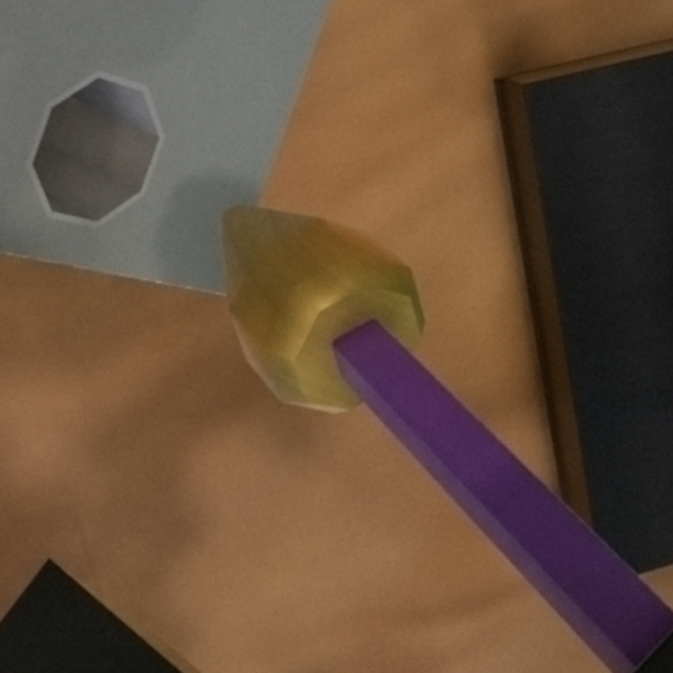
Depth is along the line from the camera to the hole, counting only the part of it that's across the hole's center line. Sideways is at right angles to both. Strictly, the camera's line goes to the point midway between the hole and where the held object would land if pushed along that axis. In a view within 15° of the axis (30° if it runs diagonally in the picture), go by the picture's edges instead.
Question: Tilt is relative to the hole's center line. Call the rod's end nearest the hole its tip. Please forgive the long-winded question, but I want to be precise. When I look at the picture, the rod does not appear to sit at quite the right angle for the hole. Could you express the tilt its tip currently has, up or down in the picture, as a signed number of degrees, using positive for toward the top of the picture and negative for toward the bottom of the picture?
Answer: +11.6°

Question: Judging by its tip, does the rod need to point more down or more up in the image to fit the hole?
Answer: down

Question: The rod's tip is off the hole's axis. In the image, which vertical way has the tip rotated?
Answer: Up

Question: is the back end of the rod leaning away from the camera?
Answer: no

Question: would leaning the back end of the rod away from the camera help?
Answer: yes

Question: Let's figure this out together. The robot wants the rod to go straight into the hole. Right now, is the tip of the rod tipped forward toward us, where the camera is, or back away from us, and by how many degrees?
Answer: Back away from us, 8.7 degrees.
